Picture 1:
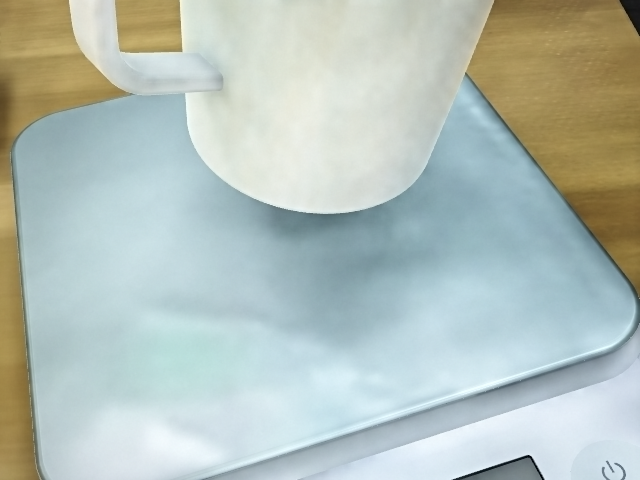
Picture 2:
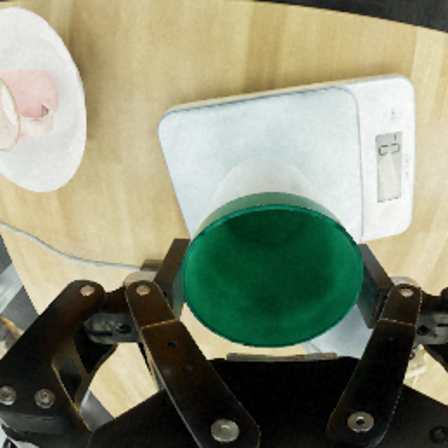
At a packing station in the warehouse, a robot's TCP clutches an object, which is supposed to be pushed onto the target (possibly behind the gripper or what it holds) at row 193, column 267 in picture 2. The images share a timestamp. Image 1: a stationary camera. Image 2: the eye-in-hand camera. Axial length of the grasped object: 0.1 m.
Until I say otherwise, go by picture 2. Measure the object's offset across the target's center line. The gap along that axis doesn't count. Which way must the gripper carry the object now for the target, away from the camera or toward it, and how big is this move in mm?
Away from the camera, 8.9 mm.

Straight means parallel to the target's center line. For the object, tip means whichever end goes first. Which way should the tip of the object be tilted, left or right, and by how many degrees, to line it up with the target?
Right, 3.3 degrees

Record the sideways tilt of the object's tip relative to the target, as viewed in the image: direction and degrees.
Left, 3.3°

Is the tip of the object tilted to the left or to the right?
The tip is tilted to the left.

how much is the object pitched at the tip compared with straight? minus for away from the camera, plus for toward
-11.4°

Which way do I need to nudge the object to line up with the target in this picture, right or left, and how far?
Right, 1.6 mm

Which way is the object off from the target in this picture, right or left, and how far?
Left, 1.6 mm

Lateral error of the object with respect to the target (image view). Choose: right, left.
Left
